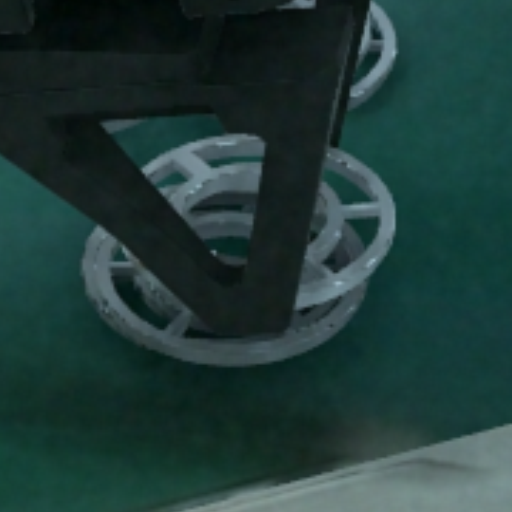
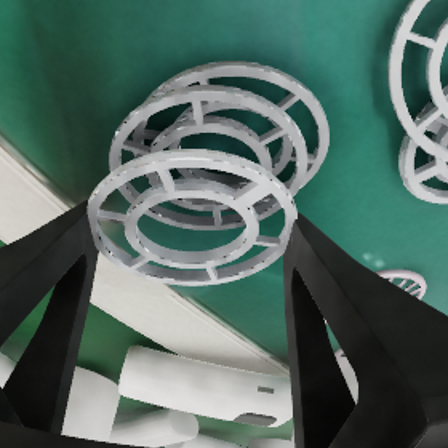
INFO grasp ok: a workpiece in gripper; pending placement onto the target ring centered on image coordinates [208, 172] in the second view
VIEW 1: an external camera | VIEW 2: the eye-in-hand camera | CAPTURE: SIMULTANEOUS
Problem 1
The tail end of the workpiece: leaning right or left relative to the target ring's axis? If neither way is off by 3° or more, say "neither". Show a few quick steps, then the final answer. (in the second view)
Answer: Leading end at [191, 220]
10 mm back along its center line: [191, 252]
If it were straight, that would be at [190, 253]
The difference has a component of 1.0 px right
At about 4.2 px/mm, that's 1.0 / 4.2 = 0.2 mm
Its tail end leans asin(0.2 / 10) = 1° that way, so its leading end points left
So: neither
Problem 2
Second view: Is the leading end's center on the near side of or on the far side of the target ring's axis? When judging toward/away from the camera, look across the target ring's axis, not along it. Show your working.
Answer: The second view: leading end at [191, 220], target ring at [208, 172]
The first view: leading end at [254, 231], target ring at [231, 264]
Let g be the gap along the axis, d the offset away from the second view's camera, and s the offset to the right in the second view
s ≈ -4.0 mm
In the second view it looks 12.2 mm out along the axis: 0.73 g + 0.69 d + 0.02 s = 12.2
In the first view it looks 4.4 mm across the axis (right is positive): 0.99 d + 0.17 s = 4.4
Solving: g = 12.0 mm, d = 5.1 mm
So: Far side
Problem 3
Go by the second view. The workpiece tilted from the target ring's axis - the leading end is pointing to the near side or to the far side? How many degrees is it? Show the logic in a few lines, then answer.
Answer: If it were straight, the workpiece would be seen about 53° from end-on
It's seen about 52° from end-on
Its tail end leans 53 - 52 = 1° to the near side, so its leading end points to the far side
So: Far side, 1°
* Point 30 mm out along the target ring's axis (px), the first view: [231, 141]
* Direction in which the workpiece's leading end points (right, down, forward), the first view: [0.08, 0.78, 0.62]
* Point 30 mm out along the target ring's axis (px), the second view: [207, 270]
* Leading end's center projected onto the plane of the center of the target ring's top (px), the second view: [193, 184]
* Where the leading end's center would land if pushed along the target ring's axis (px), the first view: [254, 280]
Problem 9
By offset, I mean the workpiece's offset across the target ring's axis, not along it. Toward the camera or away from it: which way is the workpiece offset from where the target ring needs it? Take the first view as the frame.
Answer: Toward
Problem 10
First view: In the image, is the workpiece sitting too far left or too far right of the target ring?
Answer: Right
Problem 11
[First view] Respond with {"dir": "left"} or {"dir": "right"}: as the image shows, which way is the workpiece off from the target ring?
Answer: {"dir": "right"}
